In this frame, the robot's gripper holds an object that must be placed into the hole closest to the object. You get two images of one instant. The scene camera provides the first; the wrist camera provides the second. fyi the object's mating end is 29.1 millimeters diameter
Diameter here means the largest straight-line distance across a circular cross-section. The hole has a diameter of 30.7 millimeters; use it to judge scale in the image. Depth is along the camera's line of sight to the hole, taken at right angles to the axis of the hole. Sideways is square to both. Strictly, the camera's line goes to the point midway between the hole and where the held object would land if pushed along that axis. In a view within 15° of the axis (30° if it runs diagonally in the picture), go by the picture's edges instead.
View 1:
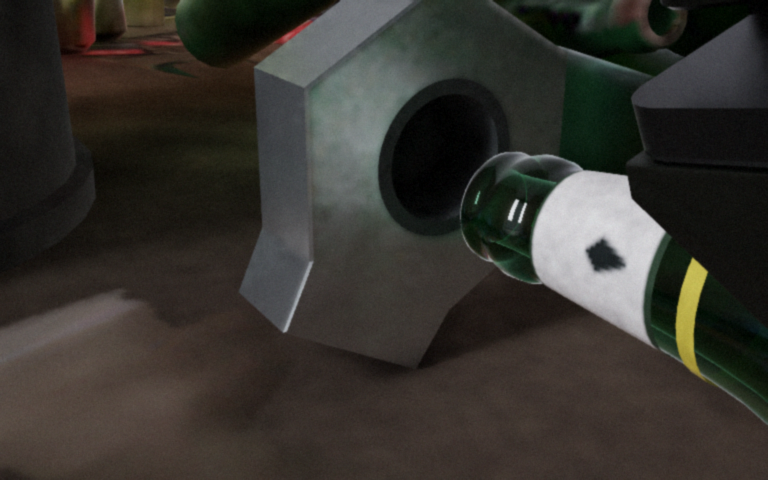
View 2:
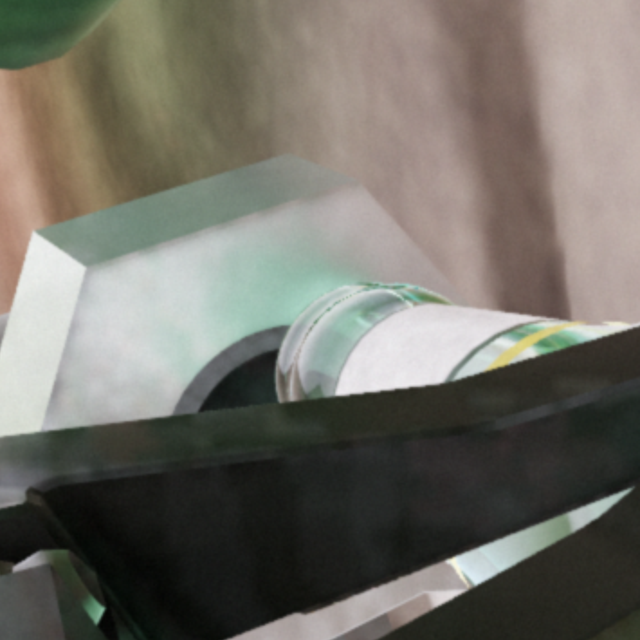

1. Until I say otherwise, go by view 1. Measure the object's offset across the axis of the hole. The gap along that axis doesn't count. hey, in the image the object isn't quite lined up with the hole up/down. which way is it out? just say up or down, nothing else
down
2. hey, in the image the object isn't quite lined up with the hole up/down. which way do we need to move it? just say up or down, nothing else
up
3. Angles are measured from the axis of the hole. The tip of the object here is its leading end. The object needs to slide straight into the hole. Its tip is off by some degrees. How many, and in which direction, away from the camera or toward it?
4 degrees, toward the camera.
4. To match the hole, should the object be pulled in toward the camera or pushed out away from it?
Pulled in
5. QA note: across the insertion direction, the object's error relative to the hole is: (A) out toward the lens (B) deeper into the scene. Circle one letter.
B
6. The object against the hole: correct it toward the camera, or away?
toward the camera
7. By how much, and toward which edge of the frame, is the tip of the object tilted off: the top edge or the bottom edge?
4° toward the bottom edge
